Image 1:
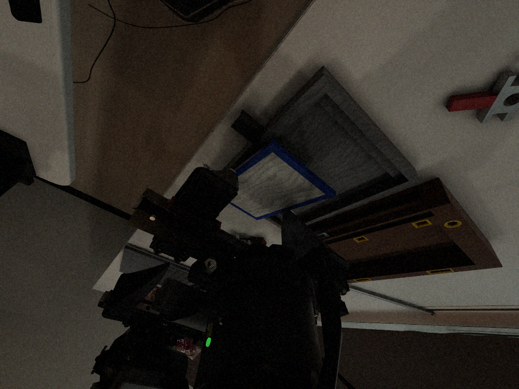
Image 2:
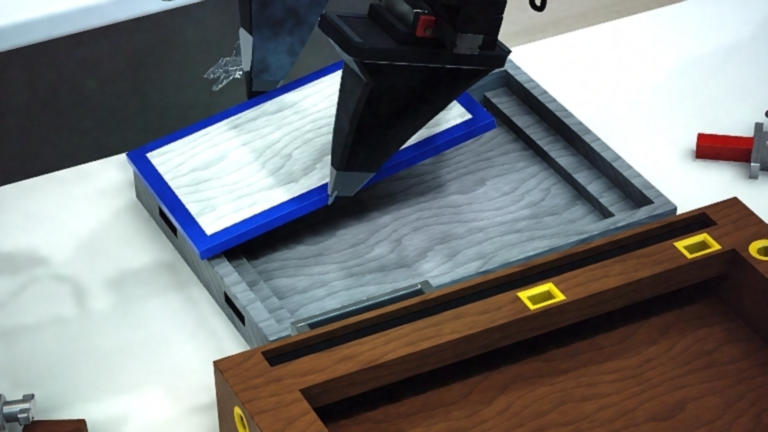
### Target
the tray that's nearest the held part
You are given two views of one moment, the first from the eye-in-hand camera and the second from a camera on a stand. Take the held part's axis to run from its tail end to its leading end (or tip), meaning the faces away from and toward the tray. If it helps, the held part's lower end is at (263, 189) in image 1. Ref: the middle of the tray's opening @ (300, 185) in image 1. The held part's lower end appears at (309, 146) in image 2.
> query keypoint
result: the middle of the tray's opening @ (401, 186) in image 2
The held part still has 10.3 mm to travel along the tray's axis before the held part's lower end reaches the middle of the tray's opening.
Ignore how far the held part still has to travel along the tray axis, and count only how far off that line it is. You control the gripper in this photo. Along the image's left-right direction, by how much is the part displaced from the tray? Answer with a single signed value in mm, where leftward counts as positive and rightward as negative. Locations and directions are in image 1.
+35 mm
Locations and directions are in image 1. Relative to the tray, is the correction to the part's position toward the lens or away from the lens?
Toward the lens
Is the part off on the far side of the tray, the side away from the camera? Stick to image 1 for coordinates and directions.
Yes
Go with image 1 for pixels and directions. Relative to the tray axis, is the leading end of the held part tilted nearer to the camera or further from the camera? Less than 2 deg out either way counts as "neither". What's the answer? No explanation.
Nearer
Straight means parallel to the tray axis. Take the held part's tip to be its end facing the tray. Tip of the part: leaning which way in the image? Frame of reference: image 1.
Right
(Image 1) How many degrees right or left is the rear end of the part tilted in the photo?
6° left.
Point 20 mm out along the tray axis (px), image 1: (298, 200)
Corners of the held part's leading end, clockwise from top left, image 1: (210, 187), (273, 138), (336, 191), (258, 217)
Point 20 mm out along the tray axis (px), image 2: (400, 140)
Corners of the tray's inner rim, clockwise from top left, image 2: (155, 170), (505, 68), (656, 203), (278, 326)
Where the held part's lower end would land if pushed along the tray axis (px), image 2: (311, 169)
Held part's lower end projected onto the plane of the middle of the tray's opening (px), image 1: (265, 182)
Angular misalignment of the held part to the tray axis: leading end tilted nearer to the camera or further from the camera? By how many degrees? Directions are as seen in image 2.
Further, 3 deg
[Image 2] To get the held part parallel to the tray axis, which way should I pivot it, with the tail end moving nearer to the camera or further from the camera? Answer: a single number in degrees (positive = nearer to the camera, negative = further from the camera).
-3
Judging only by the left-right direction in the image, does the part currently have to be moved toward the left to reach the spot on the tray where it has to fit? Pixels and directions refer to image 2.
No
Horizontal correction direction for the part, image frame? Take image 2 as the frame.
right
